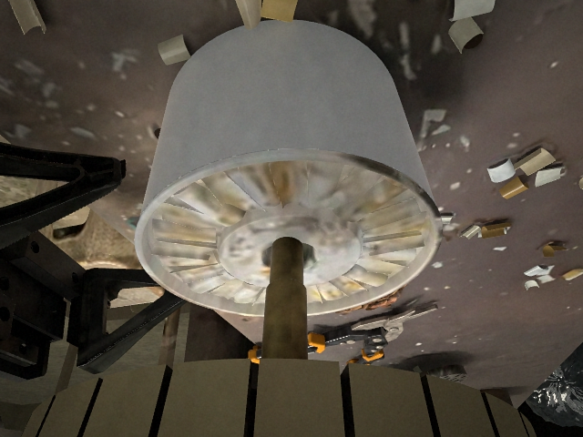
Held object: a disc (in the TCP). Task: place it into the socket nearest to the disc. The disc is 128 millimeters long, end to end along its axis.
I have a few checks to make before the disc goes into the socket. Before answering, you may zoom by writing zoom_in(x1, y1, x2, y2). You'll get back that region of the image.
zoom_in(150, 110, 400, 360)
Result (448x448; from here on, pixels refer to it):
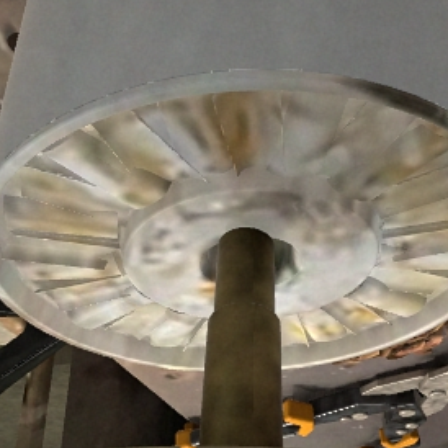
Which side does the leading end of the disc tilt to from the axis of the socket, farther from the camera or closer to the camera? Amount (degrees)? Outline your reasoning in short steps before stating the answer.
If it were straight, the disc would be seen about 58° from end-on
It's seen about 49° from end-on
Its rear end leans 58 - 49 = 9° closer to the camera, so its leading end points farther from the camera
Answer: farther, 9°
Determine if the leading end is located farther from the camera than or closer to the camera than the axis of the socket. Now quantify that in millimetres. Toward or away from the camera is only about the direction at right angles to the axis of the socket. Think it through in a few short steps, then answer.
Leading end at (246, 245), socket at (251, 264)
Gap along the axis ≈ 3.2 mm
Pushed straight in, it lands at (245, 233)
Its miss has a component of 30.9 px closer to the camera
Scale that way ≈ 2.17 px/mm
Offset = 30.9 / 2.17 = 14.2 mm
Answer: closer, 14.2 mm
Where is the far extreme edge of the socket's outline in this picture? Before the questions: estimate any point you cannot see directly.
(252, 288)
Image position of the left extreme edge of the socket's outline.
(201, 267)
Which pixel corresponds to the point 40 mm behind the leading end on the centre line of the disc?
(242, 403)
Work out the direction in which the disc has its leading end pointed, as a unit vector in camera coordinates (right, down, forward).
[0.01, -0.70, 0.71]
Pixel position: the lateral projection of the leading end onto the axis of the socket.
(251, 275)
